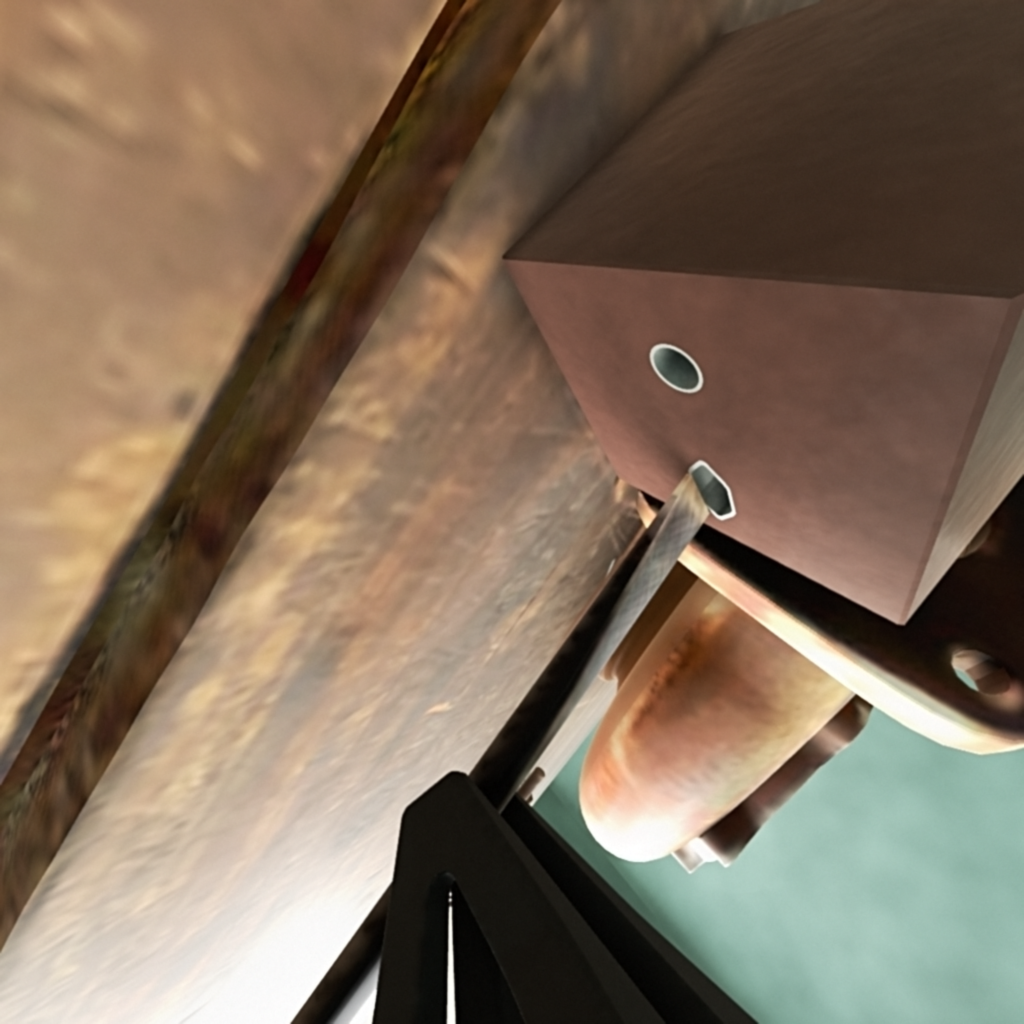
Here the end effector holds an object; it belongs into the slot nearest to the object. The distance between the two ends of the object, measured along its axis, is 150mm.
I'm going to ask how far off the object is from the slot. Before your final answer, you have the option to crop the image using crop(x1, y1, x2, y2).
crop(510, 410, 850, 750)
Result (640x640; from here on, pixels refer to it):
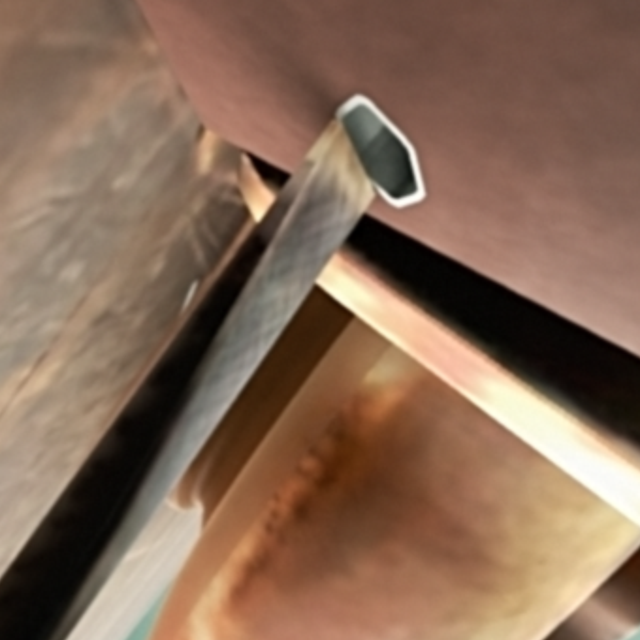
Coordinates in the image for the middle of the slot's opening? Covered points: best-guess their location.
(380,155)
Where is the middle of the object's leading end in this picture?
(355,159)
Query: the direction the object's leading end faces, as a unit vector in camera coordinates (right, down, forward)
[0.60, -0.79, 0.09]
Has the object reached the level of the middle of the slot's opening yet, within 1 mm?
yes
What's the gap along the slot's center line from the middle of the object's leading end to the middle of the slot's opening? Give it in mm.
0.9 mm
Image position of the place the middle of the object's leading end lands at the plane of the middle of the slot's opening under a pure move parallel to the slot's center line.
(360,153)
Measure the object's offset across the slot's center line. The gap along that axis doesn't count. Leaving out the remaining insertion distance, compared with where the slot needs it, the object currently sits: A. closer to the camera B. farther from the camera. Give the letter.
B
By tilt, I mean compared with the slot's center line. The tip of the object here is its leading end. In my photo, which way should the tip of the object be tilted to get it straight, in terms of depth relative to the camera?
Away from the camera
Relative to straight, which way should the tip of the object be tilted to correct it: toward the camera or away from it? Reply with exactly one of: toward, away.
away
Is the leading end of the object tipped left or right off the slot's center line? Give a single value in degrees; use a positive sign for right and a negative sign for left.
-5
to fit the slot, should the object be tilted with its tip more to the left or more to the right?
right
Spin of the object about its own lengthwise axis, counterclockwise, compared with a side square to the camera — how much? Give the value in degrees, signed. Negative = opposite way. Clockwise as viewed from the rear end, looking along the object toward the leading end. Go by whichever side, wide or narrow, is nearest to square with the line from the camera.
28
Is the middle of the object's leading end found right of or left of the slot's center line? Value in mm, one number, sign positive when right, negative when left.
-1.7
